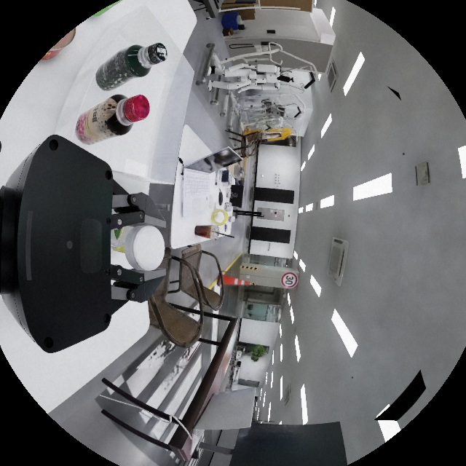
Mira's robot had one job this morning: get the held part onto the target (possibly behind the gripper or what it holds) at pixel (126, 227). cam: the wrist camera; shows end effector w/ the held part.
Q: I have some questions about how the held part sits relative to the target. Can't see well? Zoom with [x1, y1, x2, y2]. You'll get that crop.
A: [60, 160, 200, 300]
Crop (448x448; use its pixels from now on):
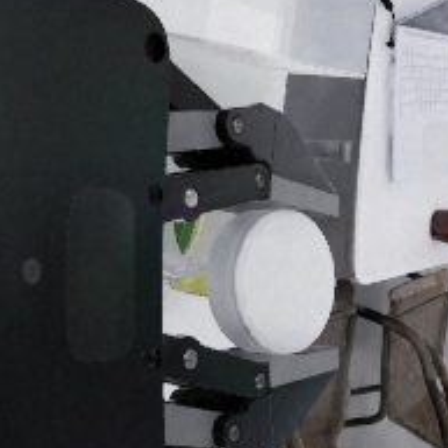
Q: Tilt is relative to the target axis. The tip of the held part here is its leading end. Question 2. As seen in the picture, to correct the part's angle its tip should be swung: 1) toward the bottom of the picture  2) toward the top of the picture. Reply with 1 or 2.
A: 2
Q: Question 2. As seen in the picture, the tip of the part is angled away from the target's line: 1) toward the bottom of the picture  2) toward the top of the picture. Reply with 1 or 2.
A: 1
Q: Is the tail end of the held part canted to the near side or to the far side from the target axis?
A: Near side
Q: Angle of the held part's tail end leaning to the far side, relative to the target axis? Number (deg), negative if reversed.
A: -9
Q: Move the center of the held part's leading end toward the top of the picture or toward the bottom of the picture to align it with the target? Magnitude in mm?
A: Up, 15.6 mm
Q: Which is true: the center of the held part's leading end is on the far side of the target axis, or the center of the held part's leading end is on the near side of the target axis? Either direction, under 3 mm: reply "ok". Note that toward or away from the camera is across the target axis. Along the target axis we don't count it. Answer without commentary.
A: Far side
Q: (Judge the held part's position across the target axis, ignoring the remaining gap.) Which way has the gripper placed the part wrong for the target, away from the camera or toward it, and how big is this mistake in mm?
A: Away from the camera, 4.5 mm.
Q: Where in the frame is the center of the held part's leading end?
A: (261, 281)
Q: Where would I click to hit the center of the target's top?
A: (213, 216)
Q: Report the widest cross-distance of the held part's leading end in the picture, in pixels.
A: 143 px
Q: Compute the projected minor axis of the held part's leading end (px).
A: 102 px
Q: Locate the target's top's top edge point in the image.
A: (224, 156)
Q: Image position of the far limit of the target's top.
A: (250, 224)
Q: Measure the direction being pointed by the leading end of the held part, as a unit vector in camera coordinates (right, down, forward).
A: [-0.95, 0.04, 0.32]
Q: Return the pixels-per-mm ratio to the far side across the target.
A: 2.3
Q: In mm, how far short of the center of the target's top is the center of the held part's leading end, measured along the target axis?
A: 18.4 mm
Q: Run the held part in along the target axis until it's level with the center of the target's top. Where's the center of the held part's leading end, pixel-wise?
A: (215, 271)
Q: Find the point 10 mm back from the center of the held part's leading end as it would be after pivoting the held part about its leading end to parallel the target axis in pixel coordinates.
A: (288, 286)
